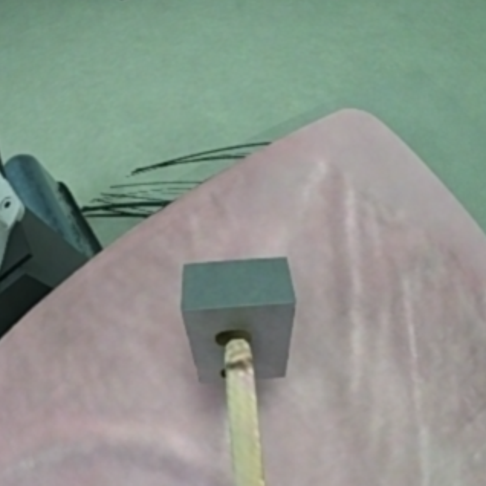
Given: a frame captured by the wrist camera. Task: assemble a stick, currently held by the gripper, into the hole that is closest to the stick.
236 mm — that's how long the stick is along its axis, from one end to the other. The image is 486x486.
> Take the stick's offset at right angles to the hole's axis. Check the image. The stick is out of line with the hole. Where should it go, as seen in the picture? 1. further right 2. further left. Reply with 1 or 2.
2
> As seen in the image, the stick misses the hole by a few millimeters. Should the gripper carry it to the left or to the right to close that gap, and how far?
To the left, 2 mm
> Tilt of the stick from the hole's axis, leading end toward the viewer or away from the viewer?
Toward
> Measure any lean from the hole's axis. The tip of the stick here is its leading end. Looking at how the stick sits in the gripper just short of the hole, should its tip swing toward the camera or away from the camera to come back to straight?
Its tip should swing 11° away from the camera.
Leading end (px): (237, 341)
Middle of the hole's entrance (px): (232, 338)
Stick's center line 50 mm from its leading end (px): (244, 433)
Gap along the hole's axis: 3 mm
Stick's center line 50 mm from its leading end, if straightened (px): (244, 428)
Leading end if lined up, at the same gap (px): (233, 342)
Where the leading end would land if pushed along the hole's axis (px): (236, 337)
